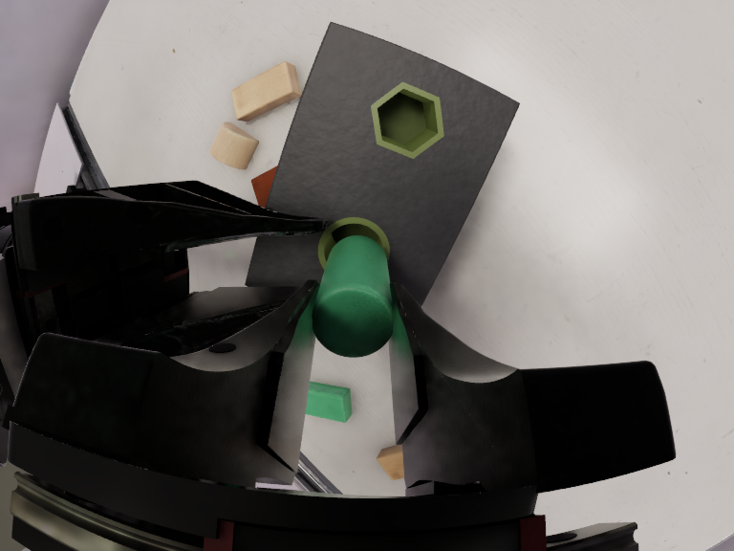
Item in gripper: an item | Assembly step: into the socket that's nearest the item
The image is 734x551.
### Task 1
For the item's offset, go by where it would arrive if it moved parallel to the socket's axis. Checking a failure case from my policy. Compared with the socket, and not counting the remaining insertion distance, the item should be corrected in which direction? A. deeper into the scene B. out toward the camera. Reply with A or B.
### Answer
B

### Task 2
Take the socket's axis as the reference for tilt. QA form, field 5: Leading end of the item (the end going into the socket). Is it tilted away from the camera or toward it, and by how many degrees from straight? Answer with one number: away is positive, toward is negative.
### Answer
4°

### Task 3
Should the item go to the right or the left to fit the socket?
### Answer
It should go to the left.

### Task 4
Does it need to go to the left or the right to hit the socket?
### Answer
left

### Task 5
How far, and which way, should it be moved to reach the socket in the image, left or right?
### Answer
2 mm left
